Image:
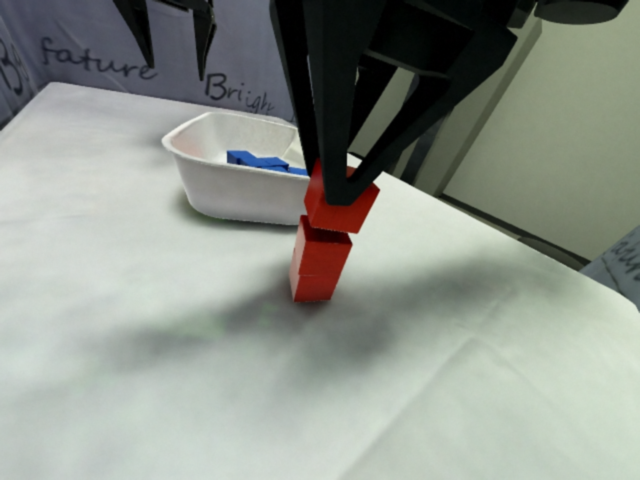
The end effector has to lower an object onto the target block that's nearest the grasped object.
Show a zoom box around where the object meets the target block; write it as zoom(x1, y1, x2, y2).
zoom(270, 140, 380, 250)
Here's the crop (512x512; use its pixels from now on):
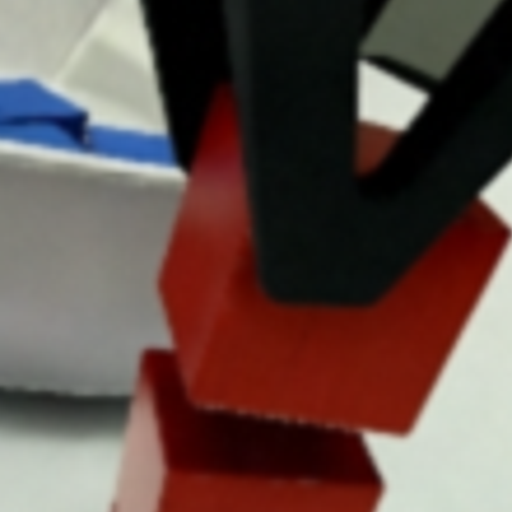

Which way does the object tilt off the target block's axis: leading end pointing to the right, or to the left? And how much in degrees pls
5 deg left

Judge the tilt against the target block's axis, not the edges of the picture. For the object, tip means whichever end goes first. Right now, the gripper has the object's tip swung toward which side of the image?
Left

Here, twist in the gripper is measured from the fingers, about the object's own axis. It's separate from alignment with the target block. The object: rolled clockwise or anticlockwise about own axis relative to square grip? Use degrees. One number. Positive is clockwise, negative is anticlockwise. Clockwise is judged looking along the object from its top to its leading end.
8

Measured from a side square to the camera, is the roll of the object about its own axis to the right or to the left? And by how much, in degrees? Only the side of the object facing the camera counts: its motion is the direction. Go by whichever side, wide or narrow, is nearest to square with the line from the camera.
24 deg right
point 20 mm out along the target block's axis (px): [295, 289]
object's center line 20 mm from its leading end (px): [327, 231]
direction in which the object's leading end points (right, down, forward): [-0.31, 0.77, 0.56]
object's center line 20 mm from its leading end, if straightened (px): [314, 228]

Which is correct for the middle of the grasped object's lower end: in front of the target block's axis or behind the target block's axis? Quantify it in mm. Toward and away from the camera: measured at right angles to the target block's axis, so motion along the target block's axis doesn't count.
0.2 mm in front
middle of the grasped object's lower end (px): [276, 359]
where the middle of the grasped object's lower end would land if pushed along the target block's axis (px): [260, 411]

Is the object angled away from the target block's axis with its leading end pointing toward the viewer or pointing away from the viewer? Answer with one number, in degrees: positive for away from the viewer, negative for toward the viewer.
-2
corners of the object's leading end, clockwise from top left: [154, 285], [344, 322], [410, 442], [187, 407]
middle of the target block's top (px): [259, 410]
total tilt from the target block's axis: 5 deg
